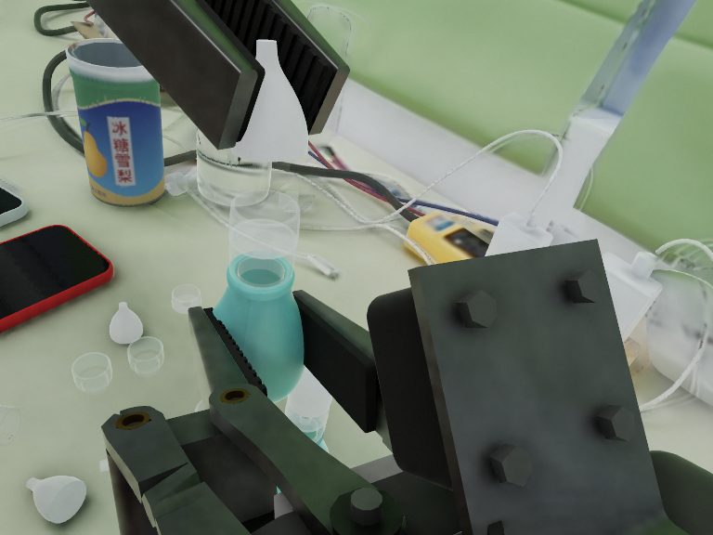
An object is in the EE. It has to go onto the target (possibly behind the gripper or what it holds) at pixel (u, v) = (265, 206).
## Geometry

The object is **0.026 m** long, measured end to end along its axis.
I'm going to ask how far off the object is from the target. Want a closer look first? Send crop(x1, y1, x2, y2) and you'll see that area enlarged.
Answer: crop(40, 10, 330, 300)
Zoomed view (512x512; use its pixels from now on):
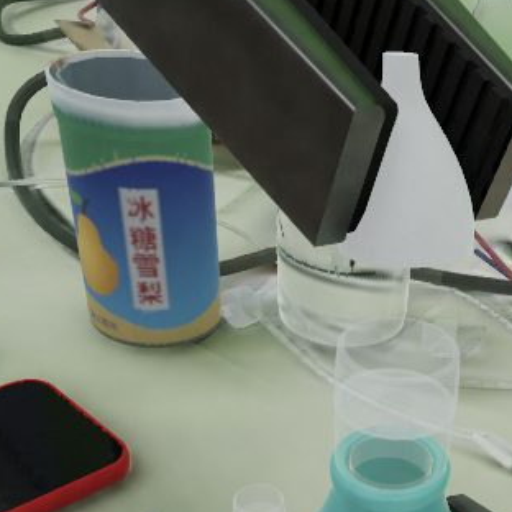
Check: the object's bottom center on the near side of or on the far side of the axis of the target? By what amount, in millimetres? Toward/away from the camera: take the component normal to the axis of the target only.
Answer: far side, 0.3 mm
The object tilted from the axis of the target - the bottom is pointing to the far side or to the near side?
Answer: near side
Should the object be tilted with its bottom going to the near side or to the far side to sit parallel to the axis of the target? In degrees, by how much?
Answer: far side, 10°
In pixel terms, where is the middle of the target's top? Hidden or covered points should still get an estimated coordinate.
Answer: (399, 346)
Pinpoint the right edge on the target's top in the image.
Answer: (460, 352)
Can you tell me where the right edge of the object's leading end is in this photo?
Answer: (473, 249)
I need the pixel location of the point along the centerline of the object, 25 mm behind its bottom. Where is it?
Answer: (400, 62)
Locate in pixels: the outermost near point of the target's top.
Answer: (396, 381)
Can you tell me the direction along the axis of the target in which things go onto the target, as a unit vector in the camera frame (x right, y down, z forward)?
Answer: [-0.18, 0.77, 0.62]
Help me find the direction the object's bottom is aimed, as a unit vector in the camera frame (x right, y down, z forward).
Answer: [-0.06, 0.87, 0.49]
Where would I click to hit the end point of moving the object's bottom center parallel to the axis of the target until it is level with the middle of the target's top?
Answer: (397, 345)
